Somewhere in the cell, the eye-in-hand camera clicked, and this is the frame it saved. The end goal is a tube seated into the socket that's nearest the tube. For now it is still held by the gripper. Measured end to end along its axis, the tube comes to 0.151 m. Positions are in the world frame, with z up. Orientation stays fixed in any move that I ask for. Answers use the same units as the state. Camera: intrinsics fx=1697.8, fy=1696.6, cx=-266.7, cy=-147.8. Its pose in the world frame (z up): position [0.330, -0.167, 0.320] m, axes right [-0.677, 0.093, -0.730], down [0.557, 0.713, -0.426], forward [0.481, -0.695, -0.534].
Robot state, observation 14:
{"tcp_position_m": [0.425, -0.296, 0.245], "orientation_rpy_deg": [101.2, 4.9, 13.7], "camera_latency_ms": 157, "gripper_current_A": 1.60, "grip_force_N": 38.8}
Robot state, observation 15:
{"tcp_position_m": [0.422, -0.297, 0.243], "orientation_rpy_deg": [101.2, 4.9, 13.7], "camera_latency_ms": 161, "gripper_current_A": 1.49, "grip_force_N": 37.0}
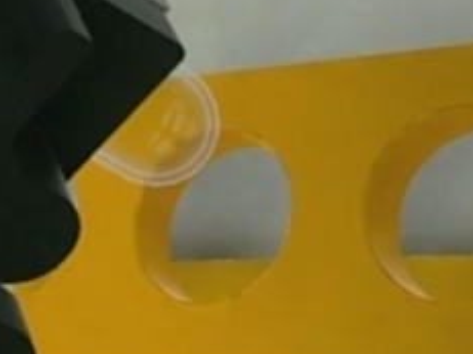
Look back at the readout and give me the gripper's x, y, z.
[0.422, -0.297, 0.243]
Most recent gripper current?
1.49 A
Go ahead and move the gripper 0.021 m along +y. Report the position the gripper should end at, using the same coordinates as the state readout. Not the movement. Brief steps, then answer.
Now at [0.422, -0.297, 0.243]
Move by [0.000, 0.021, 0.000]
x: 0.422 + 0.000 = 0.422
y: -0.297 + 0.021 = -0.276
z: 0.243 + 0.000 = 0.243
Answer: [0.422, -0.276, 0.243]
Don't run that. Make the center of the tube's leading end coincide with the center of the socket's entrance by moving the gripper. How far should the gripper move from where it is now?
[0.006, 0.002, -0.010]
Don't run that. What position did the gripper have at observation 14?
[0.425, -0.296, 0.245]
